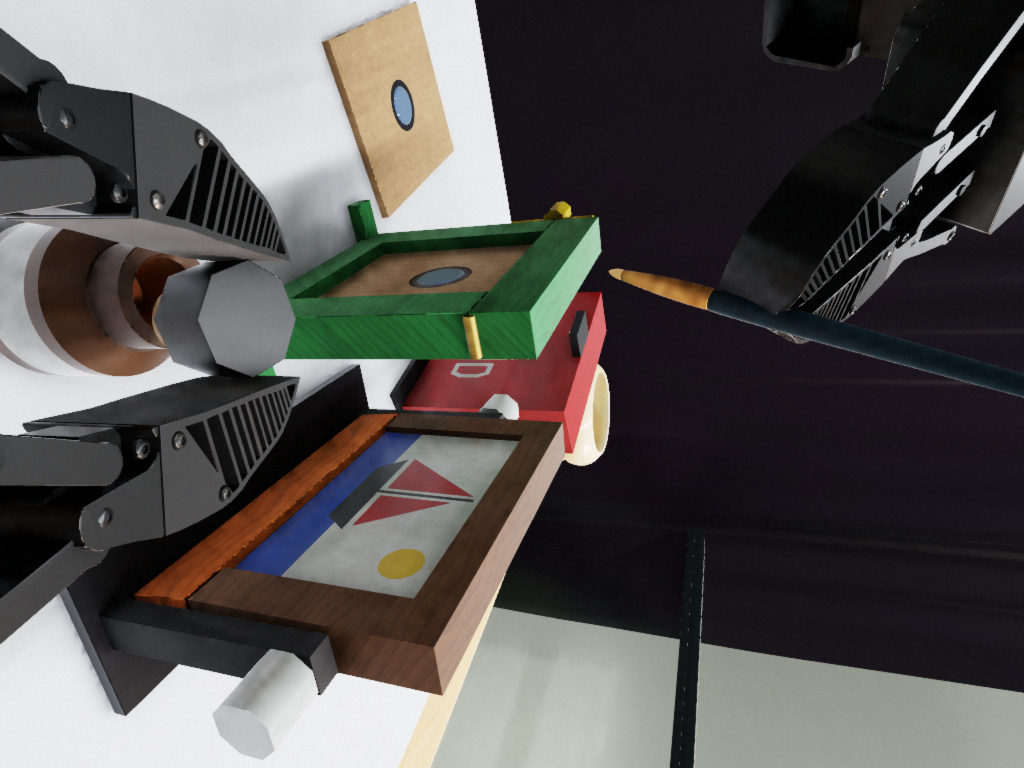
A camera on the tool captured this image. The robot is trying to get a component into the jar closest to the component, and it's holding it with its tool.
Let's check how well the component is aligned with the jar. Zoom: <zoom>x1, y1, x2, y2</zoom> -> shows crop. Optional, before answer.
<zoom>50, 210, 350, 510</zoom>
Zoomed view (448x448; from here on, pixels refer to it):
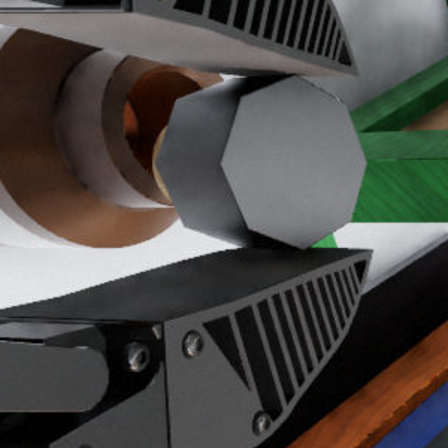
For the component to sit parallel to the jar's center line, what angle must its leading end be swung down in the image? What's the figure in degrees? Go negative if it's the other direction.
0
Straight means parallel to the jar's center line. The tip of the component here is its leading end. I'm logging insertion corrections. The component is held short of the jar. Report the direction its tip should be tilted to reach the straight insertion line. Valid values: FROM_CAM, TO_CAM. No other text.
TO_CAM
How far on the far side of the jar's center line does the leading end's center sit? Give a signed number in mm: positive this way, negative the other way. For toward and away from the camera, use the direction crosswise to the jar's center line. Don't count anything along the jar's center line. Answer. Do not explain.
-9
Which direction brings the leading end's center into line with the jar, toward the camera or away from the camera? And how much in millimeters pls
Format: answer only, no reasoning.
9 mm away
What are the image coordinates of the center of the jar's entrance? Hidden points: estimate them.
x=177, y=126
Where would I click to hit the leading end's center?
x=198, y=164
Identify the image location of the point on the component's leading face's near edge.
x=149, y=166
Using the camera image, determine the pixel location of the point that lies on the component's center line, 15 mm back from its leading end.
x=249, y=163
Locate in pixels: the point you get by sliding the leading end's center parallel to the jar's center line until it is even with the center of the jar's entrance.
x=145, y=165
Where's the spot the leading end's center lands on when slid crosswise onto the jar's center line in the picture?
x=229, y=123
